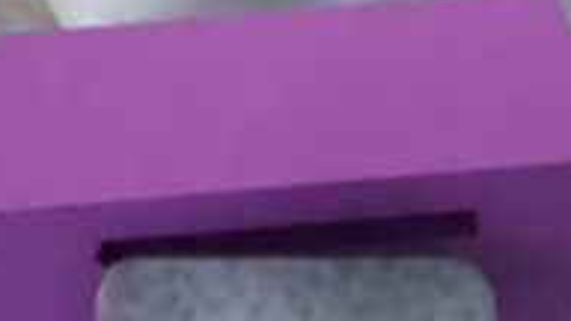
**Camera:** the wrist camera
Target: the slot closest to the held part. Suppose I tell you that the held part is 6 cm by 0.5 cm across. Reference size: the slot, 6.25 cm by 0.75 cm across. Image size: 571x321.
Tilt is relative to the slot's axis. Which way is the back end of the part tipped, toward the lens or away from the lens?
Away from the lens
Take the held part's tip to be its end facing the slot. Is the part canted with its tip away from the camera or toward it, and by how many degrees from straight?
Tip toward the camera, 10°
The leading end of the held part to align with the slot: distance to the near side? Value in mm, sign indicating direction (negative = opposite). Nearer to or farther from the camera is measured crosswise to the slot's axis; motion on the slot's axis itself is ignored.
0
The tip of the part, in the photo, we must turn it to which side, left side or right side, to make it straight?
left
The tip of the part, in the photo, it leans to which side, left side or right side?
right
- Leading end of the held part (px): (292, 252)
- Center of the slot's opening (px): (291, 238)
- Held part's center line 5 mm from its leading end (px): (293, 284)
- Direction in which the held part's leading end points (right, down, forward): [0.01, -0.77, 0.63]
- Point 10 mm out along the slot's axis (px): (296, 297)
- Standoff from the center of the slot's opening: 3 mm
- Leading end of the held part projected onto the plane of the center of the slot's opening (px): (291, 237)
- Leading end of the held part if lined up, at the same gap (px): (292, 252)
